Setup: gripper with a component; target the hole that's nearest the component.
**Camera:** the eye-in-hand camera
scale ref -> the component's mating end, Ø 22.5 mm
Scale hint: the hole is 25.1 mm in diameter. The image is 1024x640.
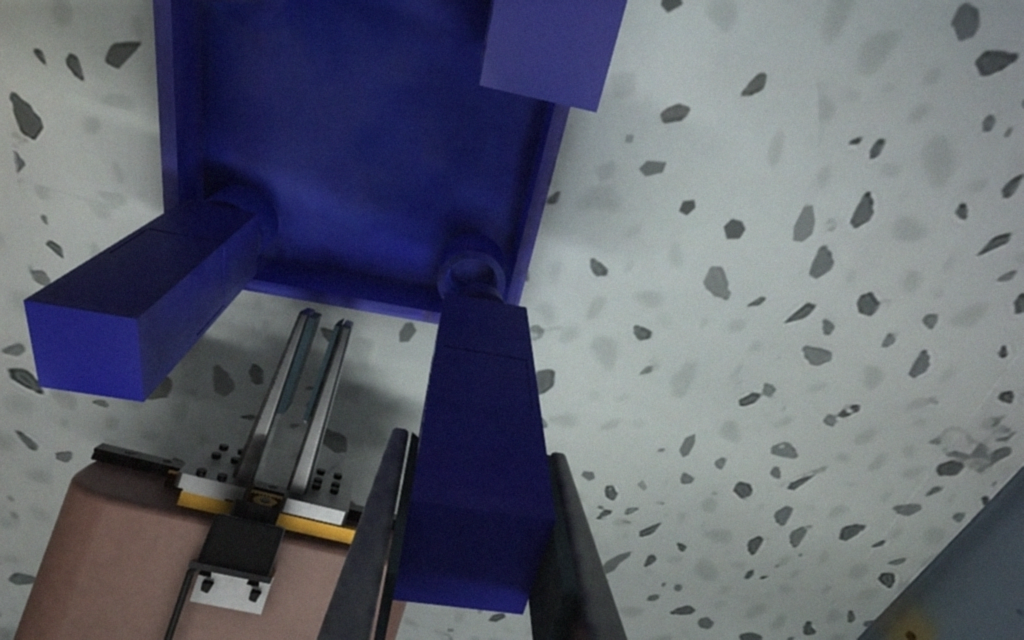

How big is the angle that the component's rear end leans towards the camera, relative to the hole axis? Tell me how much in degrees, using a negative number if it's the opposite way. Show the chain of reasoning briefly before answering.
Leading end at (478, 305)
50 mm back along its center line: (476, 371)
If it were straight, that would be at (477, 373)
The difference has a component of 1.9 px nearer to the camera
At about 2.55 px/mm, that's 1.9 / 2.55 = 0.7 mm
Its rear end leans asin(0.7 / 50) = 1° that way, so its leading end points further from the camera
So: +1
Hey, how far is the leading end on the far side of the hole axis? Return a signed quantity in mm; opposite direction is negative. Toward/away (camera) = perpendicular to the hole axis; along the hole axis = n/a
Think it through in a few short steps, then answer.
Leading end at (478, 305), hole at (471, 283)
Gap along the axis ≈ 41.1 mm
Pushed straight in, it lands at (479, 266)
Its miss has a component of 17.1 px nearer to the camera
Scale that way ≈ 1.95 px/mm
Offset = 17.1 / 1.95 = 8.8 mm
So: -8.8
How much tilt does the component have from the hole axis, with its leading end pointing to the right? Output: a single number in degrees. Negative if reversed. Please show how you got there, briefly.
Leading end at (478, 305)
50 mm back along its center line: (476, 371)
If it were straight, that would be at (477, 373)
The difference has a component of 0.8 px to the left
At about 3.04 px/mm, that's 0.8 / 3.04 = 0.3 mm
Its rear end leans asin(0.3 / 50) = 0° that way
So: 0
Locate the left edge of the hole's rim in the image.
(444, 282)
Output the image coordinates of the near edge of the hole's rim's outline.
(472, 258)
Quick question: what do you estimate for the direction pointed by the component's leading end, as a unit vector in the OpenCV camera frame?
[-0.04, -0.46, 0.89]
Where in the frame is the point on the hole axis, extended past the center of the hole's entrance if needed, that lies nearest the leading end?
(469, 324)
